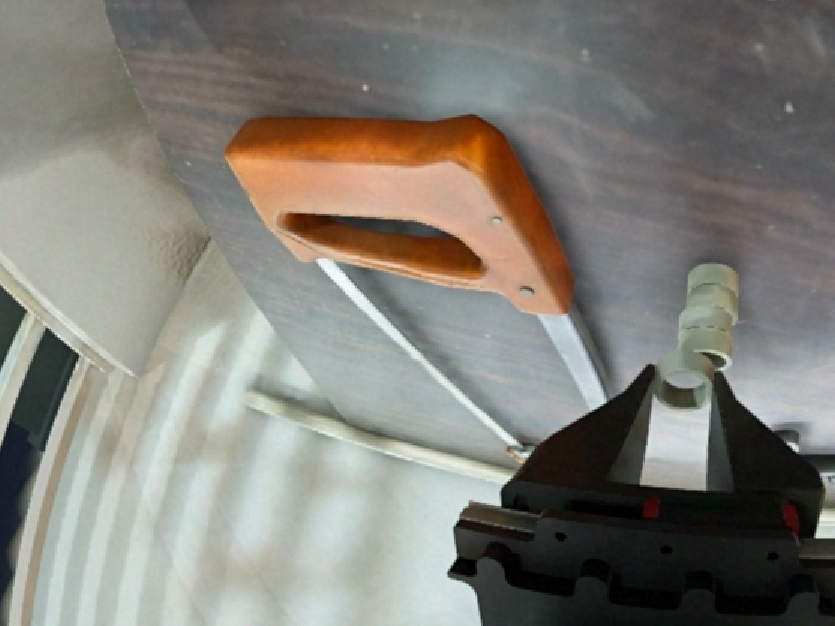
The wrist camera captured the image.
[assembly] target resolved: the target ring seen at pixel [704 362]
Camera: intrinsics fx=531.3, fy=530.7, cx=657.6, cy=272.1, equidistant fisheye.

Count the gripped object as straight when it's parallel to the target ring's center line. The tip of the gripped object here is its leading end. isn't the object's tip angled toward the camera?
no
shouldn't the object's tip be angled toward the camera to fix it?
yes
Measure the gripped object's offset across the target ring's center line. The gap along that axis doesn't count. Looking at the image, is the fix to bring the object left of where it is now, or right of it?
The fix is to bring it right.
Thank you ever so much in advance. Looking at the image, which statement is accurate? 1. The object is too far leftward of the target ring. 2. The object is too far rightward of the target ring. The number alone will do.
1
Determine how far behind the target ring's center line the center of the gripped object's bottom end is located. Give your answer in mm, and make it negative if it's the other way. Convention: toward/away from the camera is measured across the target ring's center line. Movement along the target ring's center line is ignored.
-11.8
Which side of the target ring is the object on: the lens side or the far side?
the lens side
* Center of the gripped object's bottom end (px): (685, 371)
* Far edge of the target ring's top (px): (703, 373)
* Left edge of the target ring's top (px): (676, 360)
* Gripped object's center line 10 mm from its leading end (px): (683, 391)
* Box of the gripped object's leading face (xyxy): [656, 349, 714, 391]
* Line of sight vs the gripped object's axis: 43.1°
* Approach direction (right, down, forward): [0.09, -0.81, 0.57]
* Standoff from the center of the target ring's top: 9.9 mm
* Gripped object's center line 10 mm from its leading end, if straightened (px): (683, 397)
